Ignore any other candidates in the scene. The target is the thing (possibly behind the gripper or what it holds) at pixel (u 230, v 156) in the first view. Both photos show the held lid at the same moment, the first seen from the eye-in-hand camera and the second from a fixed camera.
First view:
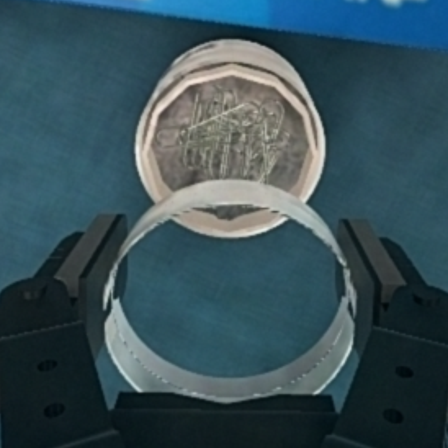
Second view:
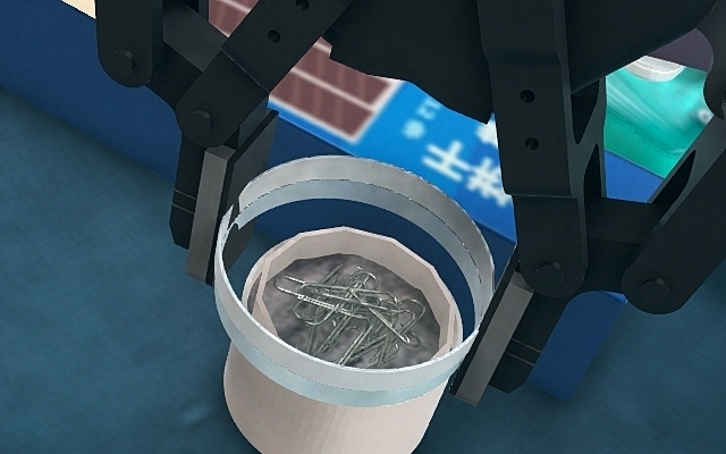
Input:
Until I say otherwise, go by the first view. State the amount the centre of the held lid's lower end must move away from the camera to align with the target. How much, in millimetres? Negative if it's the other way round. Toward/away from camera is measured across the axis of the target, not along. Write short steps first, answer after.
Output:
The first view: leading end at [230, 283], target at [230, 156]
The second view: leading end at [347, 294], target at [358, 301]
Let g be the gap along the axis, d the offset away from the first view's camera, and s the offset to the right in the first view
s ≈ 0.2 mm
In the first view it looks 31.6 mm out along the axis: 0.36 g + 0.93 d = 31.6
In the second view it looks 0.5 mm out along the axis: 0.67 g - 0.73 d - 0.09 s = 0.5
Solving: g = 26.6 mm, d = 23.7 mm
So: -23.7
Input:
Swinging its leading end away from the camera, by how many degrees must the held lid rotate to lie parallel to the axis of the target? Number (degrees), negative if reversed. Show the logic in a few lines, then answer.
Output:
If it were straight, the held lid would be seen about 33° from end-on
It's seen about 35° from end-on
Its tail end leans 35 - 33 = 2° away from the camera, so its leading end points towards the camera
So: +2
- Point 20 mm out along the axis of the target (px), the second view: [376, 247]
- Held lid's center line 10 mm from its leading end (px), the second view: [356, 265]
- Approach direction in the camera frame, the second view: [-0.22, 0.68, 0.70]
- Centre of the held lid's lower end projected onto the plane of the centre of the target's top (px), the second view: [322, 368]
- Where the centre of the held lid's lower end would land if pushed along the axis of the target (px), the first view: [231, 231]
